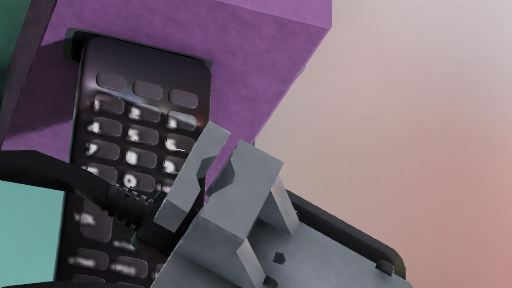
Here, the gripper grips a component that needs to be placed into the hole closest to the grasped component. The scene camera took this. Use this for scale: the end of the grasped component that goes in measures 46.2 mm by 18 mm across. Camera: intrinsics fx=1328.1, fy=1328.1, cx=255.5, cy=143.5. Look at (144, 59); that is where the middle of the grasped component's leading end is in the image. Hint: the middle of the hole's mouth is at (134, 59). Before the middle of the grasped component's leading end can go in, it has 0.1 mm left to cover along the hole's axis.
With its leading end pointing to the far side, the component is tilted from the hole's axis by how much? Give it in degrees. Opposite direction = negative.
0
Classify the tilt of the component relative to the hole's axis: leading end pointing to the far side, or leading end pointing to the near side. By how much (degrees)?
0 degrees
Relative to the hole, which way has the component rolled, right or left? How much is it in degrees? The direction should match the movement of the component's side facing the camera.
1 degree right
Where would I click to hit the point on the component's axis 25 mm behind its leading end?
(139, 118)
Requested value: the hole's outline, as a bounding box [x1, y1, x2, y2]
[70, 31, 205, 84]
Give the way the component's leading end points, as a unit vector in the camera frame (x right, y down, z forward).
[0.03, -0.84, 0.54]
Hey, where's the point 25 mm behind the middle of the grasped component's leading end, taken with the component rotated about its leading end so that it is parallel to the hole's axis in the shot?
(139, 118)
